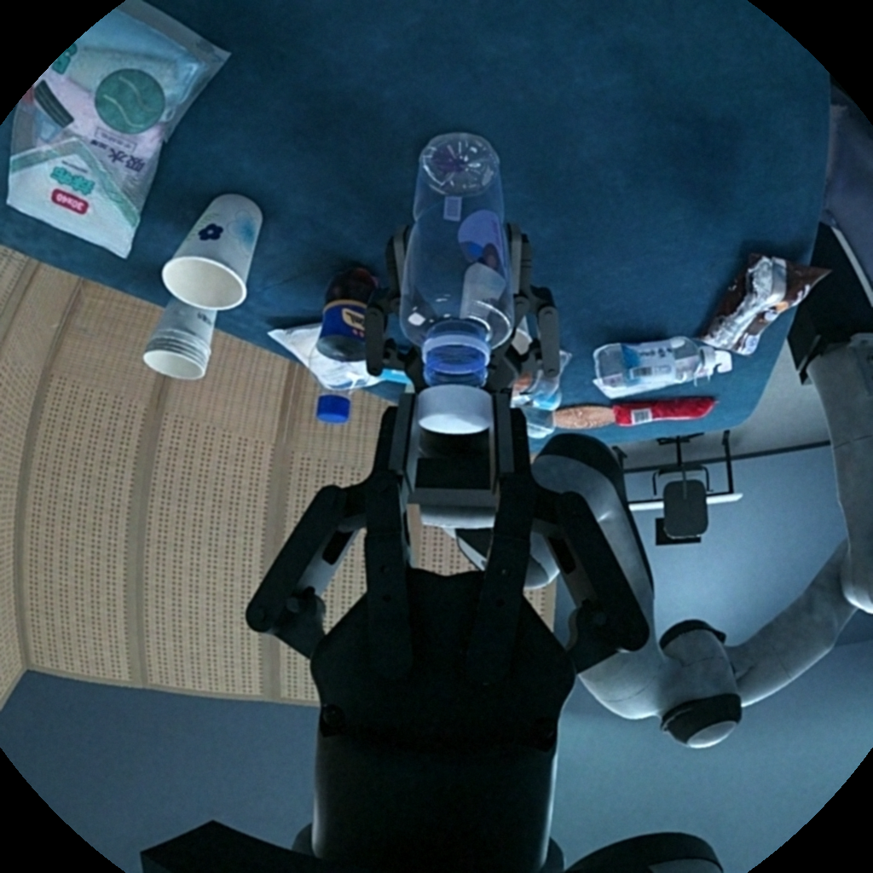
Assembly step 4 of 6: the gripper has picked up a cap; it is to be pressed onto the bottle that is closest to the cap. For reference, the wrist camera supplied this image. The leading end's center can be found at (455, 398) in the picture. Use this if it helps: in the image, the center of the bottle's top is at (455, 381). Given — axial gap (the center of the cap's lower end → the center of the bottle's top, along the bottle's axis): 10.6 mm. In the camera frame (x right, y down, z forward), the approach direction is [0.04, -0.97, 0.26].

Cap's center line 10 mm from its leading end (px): (454, 420)
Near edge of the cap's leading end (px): (455, 384)
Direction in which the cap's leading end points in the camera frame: [0.05, -0.97, 0.24]
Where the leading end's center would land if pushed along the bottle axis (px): (455, 375)
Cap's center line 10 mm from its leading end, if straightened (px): (454, 420)
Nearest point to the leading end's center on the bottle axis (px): (454, 403)

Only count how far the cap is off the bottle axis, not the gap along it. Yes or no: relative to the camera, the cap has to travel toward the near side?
No
